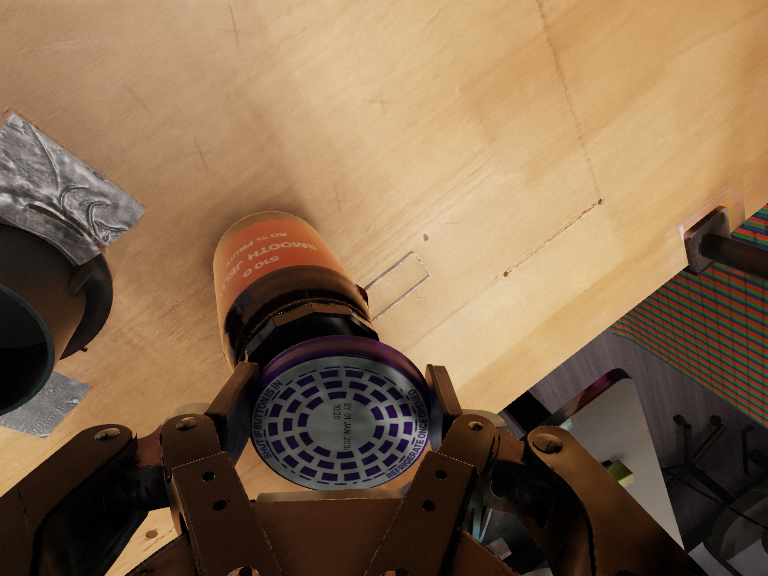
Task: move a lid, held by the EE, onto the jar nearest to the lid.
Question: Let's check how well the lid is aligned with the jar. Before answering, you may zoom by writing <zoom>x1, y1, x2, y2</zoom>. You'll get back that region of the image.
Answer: <zoom>210, 230, 490, 510</zoom>
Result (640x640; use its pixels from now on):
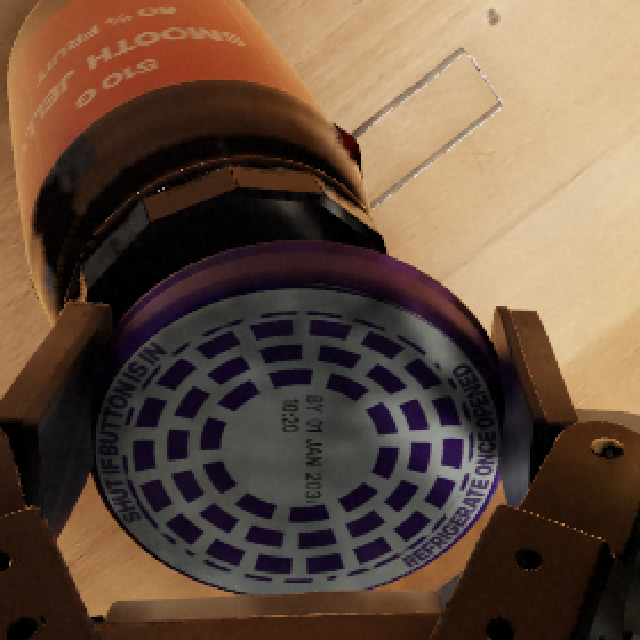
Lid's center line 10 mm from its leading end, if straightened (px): x=320, y=456
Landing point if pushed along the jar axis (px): x=265, y=328
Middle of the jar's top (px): x=245, y=332
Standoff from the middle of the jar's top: 24 mm
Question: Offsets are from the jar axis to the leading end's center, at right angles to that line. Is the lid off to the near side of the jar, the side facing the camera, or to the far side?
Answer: far
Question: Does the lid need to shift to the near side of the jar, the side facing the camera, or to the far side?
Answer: near
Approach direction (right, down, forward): [-0.36, -0.42, 0.83]
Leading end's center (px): x=302, y=414
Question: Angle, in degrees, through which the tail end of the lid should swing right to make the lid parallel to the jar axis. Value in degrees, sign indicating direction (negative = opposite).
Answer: 17
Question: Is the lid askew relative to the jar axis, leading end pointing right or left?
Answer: Right
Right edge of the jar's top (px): x=396, y=264
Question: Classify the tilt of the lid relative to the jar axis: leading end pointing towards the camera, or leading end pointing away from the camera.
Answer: Away
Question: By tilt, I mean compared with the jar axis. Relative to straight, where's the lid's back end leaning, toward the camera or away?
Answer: It's leaning toward the camera.
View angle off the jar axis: 39°
